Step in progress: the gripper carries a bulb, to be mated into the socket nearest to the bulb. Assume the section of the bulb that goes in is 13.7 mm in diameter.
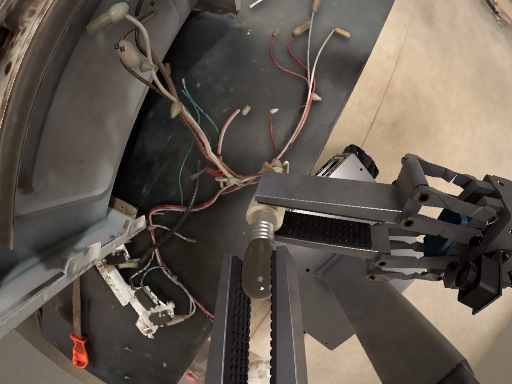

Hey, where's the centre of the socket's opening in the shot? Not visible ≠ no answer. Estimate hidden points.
(263, 220)
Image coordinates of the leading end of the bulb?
(262, 220)
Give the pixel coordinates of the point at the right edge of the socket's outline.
(276, 224)
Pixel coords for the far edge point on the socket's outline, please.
(260, 228)
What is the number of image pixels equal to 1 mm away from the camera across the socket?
1.2
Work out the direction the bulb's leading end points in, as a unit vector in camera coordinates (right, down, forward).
[0.05, -0.71, 0.70]
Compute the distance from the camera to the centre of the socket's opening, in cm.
13.9 cm
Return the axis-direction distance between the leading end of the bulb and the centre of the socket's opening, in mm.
2.4 mm
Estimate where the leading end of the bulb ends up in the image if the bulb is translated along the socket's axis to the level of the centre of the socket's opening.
(263, 217)
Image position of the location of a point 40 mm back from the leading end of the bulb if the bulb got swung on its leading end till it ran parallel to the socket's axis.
(242, 280)
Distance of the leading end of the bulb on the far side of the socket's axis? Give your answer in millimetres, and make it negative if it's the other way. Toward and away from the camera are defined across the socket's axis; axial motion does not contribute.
-1.8
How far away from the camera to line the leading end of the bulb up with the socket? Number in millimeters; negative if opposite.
+1.8
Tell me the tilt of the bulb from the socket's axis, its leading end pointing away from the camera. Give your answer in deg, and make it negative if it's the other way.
-5
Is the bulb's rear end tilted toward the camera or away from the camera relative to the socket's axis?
Away
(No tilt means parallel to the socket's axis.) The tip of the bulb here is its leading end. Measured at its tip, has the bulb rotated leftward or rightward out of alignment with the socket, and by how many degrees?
Leftward, 12°
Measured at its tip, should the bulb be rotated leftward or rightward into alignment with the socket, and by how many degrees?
Rightward, 12°
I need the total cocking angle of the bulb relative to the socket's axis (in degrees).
13°
